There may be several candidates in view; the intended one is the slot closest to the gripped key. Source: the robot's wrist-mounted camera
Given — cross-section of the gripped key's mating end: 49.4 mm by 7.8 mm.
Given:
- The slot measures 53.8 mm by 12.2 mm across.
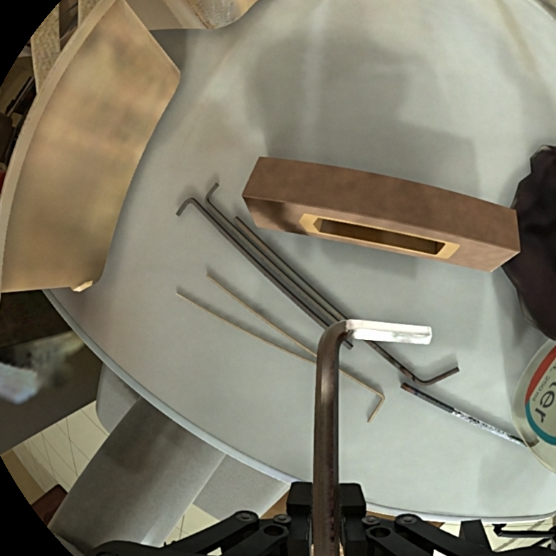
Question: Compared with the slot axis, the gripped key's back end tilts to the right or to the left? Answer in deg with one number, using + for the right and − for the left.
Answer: 10
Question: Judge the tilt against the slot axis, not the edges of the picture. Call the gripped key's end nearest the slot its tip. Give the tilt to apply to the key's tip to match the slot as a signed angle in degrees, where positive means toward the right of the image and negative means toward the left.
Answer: +10°
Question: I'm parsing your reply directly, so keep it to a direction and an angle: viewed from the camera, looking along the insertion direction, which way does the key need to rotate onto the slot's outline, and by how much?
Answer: counterclockwise 2°
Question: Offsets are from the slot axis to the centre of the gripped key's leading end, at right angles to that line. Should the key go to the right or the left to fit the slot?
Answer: It should go to the left.
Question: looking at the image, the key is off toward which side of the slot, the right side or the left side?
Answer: the right side
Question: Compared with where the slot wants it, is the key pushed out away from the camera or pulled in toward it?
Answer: Pushed out
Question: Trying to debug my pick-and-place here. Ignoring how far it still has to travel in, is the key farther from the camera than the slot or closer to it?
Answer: Farther
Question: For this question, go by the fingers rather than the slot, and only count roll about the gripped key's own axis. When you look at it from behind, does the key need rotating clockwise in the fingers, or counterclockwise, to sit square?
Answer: counterclockwise
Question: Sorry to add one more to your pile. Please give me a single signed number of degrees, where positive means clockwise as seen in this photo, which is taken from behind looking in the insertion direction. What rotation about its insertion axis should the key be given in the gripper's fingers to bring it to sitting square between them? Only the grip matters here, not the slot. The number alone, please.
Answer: -3
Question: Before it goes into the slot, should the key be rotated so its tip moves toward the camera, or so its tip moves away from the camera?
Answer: It should be rotated so its tip moves toward the camera.
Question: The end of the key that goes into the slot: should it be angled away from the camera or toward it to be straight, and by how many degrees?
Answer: Toward the camera, 19°
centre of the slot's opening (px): (378, 236)
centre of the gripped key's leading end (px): (376, 321)
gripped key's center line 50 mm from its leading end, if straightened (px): (357, 431)
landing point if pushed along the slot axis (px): (385, 260)
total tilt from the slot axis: 21°
